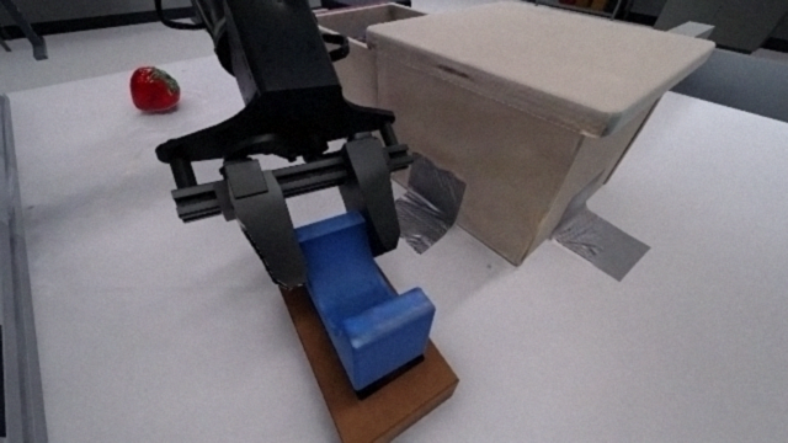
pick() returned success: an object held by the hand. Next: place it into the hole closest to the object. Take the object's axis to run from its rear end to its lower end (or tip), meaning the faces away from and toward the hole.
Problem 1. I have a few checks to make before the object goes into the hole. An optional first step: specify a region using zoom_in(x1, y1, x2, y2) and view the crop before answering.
zoom_in(230, 173, 500, 443)
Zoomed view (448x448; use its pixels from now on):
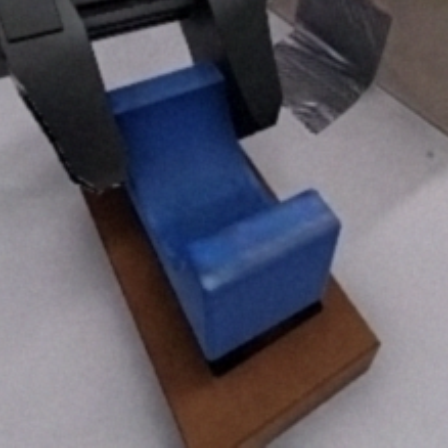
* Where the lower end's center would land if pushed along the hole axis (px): (212, 248)
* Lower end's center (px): (210, 226)
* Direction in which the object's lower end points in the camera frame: [-0.06, 0.77, 0.63]
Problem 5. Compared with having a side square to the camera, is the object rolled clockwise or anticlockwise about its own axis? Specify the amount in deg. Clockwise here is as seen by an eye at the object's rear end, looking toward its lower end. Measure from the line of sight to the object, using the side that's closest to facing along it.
Anticlockwise, 25°
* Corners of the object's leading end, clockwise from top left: (115, 168), (211, 132), (325, 298), (208, 366)
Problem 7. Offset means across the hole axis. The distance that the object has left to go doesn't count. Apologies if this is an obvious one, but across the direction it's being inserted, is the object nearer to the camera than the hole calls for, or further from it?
nearer
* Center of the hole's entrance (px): (214, 240)
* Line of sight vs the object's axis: 35°
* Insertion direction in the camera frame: [-0.02, 0.71, 0.71]
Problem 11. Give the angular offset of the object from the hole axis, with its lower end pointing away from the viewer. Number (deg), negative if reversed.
-5
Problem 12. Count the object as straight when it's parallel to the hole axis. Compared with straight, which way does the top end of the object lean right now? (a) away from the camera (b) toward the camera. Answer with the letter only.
a
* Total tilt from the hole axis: 6°
